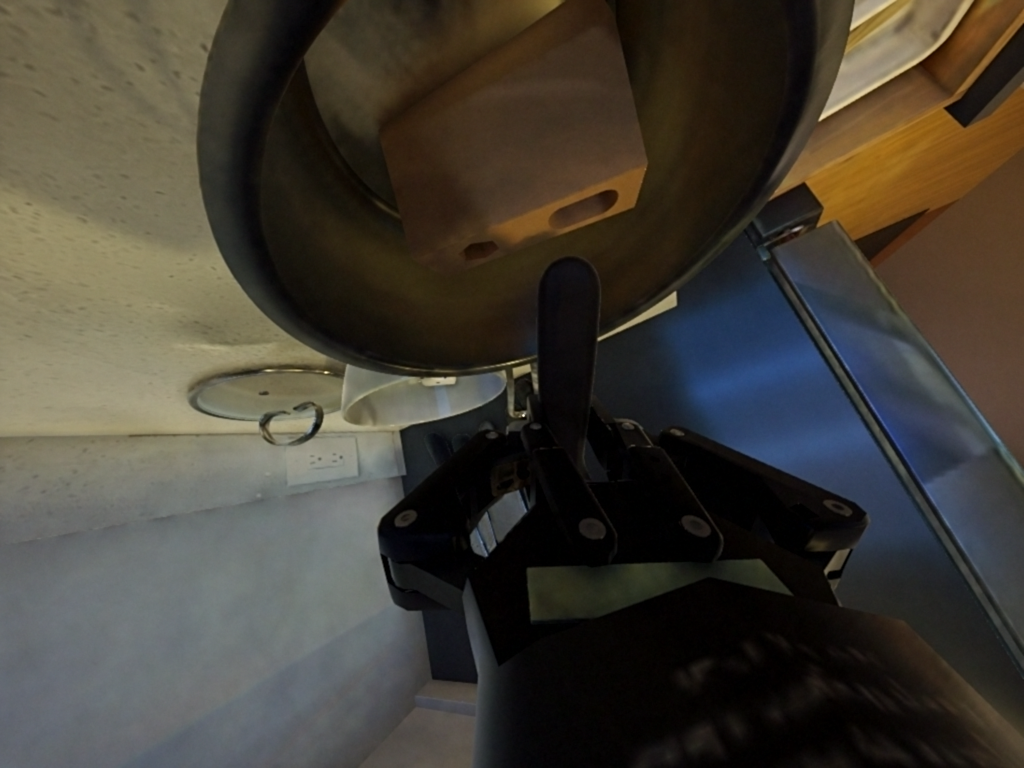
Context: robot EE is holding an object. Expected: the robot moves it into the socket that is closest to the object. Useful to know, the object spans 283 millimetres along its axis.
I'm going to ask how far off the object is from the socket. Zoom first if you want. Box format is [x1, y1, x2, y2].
[480, 170, 790, 480]
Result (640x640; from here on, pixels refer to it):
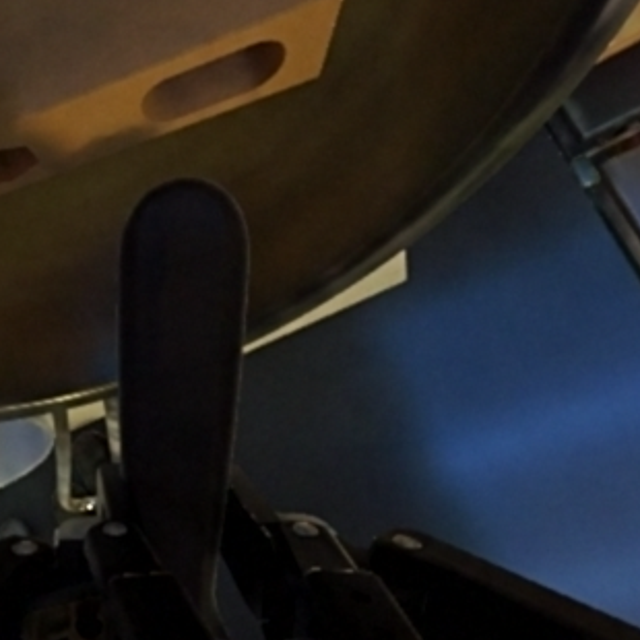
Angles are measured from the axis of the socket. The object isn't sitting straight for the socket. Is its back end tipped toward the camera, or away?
Away
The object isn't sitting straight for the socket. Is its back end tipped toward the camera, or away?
Away
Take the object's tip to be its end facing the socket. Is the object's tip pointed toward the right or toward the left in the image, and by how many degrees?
Toward the right, 17°
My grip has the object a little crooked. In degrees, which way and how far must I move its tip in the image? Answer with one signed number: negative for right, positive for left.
17°
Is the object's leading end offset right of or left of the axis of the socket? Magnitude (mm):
9.7 mm left
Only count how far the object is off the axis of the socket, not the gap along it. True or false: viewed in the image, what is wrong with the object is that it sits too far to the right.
False
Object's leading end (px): (185,176)
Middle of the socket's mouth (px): (211,85)
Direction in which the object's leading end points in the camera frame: [-0.03, -0.94, -0.33]
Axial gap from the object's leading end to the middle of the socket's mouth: 16.0 mm
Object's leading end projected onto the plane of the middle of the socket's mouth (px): (167,104)
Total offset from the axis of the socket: 9.8 mm
